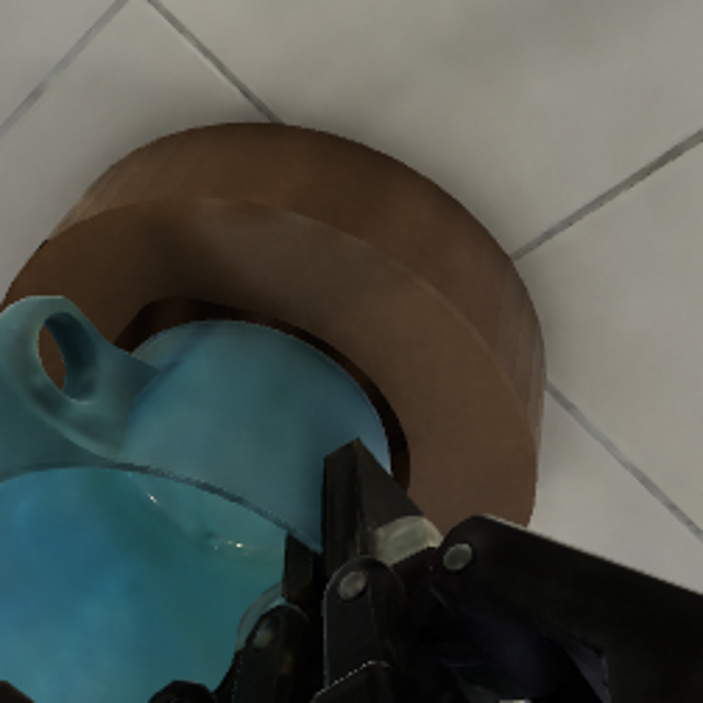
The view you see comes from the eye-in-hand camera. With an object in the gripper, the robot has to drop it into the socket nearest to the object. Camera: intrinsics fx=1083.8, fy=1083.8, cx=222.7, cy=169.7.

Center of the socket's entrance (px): (243,443)
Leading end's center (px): (249,430)
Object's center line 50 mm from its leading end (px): (182,594)
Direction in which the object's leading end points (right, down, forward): [0.29, -0.46, 0.84]
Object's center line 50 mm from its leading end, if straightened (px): (180,596)
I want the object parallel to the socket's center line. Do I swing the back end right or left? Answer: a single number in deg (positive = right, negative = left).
0
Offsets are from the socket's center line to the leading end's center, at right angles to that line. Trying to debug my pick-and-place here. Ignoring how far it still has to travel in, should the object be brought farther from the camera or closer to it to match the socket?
Farther
